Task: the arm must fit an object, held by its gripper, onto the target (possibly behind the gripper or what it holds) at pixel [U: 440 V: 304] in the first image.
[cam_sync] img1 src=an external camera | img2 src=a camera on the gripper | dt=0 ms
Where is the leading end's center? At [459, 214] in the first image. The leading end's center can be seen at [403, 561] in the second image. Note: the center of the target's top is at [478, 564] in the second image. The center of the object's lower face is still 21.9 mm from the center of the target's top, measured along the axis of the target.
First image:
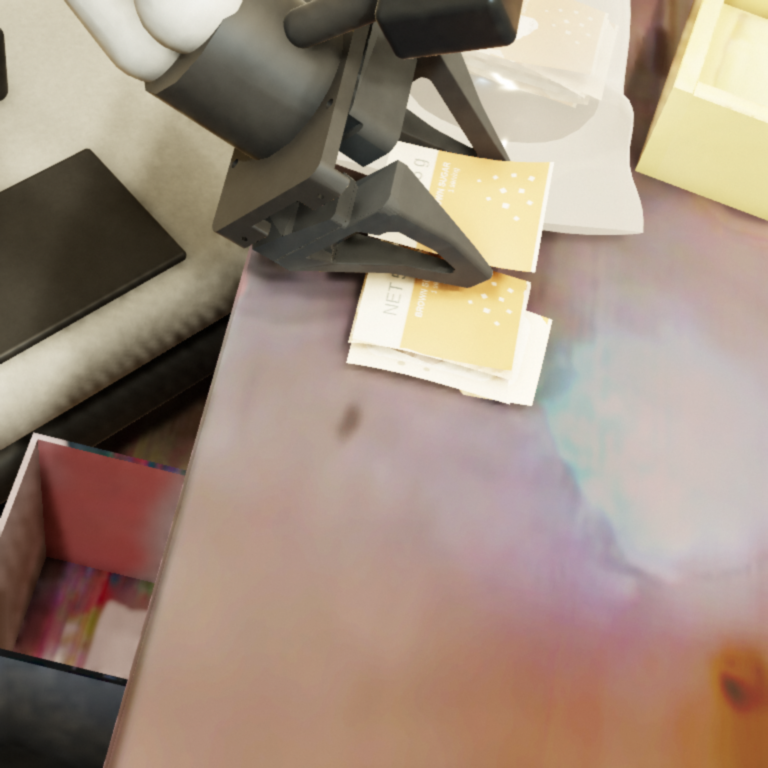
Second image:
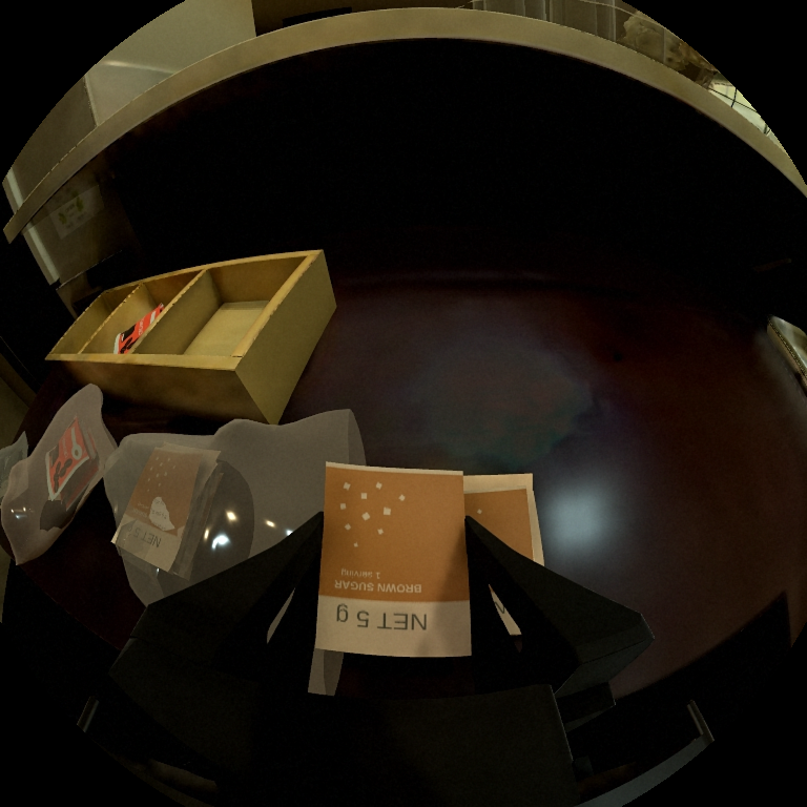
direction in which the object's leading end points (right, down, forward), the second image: [-0.02, 0.56, 0.83]
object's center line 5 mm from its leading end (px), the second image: [403, 560]

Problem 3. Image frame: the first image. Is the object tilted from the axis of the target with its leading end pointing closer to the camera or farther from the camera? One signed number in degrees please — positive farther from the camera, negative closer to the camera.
5
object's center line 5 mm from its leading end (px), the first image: [461, 206]
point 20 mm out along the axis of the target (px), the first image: [450, 274]
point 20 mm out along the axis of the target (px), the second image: [487, 556]

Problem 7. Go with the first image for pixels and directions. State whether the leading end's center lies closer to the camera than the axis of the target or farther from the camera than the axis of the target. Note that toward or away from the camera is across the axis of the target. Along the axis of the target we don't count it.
farther

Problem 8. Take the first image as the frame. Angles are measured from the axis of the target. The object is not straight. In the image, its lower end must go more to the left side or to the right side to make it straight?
left
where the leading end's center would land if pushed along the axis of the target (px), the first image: [449, 248]
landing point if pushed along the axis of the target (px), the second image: [407, 569]

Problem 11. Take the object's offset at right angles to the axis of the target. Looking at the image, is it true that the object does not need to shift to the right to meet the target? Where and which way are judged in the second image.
No

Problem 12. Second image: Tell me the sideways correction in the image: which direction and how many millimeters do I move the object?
Right, 28.7 mm

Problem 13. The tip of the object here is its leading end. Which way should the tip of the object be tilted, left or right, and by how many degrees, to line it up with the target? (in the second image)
Right, 5 degrees

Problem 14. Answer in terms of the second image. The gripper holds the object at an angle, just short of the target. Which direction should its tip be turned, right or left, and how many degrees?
Right, 5 degrees
